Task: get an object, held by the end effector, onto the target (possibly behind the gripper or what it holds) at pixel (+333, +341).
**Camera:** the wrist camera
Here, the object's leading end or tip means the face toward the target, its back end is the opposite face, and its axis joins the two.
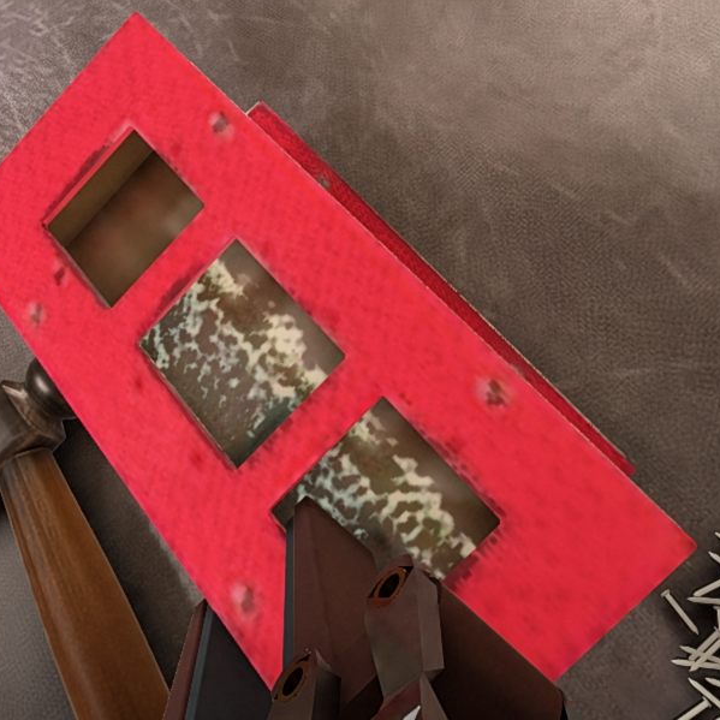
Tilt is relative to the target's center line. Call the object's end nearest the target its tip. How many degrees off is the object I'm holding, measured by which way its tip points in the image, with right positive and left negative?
6°
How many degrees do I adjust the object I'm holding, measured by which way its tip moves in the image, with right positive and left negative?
-6°
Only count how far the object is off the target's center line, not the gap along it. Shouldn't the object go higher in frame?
Yes
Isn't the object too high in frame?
No
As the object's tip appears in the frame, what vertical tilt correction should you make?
Tip tilted down
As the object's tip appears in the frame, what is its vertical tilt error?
Tip tilted up
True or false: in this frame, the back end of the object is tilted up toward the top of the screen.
False
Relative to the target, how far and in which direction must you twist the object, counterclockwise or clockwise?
Twist it 2° clockwise.
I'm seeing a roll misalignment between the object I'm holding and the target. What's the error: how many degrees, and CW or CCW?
2° CCW
